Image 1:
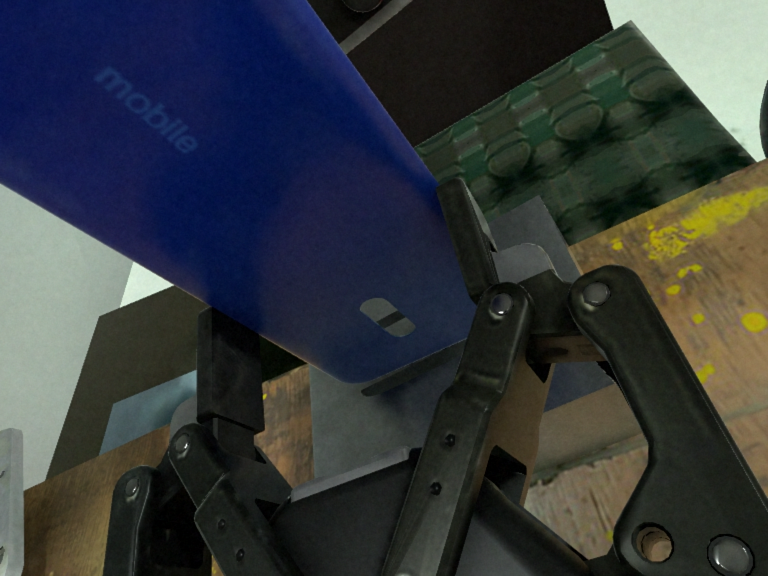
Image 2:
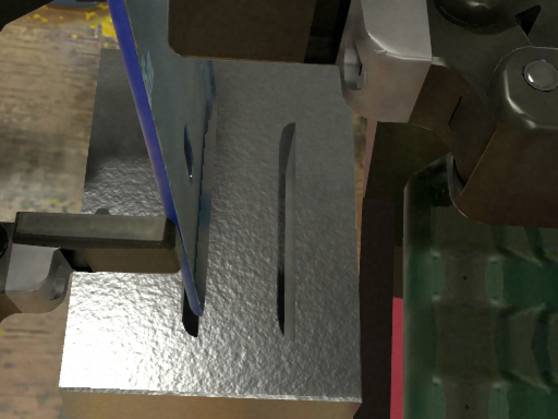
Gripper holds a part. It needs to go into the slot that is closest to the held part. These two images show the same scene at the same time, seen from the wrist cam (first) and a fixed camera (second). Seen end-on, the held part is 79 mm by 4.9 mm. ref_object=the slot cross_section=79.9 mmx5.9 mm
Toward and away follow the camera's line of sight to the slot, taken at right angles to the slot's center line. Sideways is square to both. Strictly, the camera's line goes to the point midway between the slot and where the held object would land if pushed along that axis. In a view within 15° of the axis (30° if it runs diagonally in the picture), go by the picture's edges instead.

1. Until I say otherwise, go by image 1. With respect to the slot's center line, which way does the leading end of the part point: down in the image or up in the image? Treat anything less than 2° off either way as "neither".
neither
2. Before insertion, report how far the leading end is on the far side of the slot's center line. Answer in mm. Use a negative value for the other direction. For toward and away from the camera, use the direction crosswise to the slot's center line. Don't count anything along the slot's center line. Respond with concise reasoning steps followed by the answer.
Image 1: leading end at [432, 350], slot at [445, 356]
Image 2: leading end at [204, 207], slot at [195, 220]
Let g be the gap along the axis, d the offset away from image 1's camera, and s the offset downward in image 1
s ≈ 1.6 mm
In image 1 it looks 5.0 mm out along the axis: 0.63 g + 0.78 d = 5.0
In image 2 it looks 2.9 mm across the axis (right is positive): 0.89 d - 0.45 s = 2.9
Solving: g = 2.9 mm, d = 4.1 mm
Answer: 4.1
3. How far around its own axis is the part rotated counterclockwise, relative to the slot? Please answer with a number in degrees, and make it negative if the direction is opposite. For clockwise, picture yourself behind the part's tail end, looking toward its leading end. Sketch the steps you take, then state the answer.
Across its leading end, its midline runs from [358, 383] to [515, 313]
Matched to the slot, that would run from [358, 385] to [515, 312]
So it's rolled about 1° clockwise
Answer: -1
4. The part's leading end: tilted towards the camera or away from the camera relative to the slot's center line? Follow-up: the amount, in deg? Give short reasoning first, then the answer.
If it were straight, the part would be seen about 40° from end-on
It's seen about 34° from end-on
Its tail end leans 40 - 34 = 6° towards the camera, so its leading end points away from the camera
Answer: away, 6°
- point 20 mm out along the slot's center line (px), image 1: [419, 332]
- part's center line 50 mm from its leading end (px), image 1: [365, 293]
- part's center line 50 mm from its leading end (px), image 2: [190, 130]
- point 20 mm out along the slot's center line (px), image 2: [196, 191]
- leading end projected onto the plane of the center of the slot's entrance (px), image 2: [204, 211]
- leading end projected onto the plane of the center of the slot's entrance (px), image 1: [436, 353]
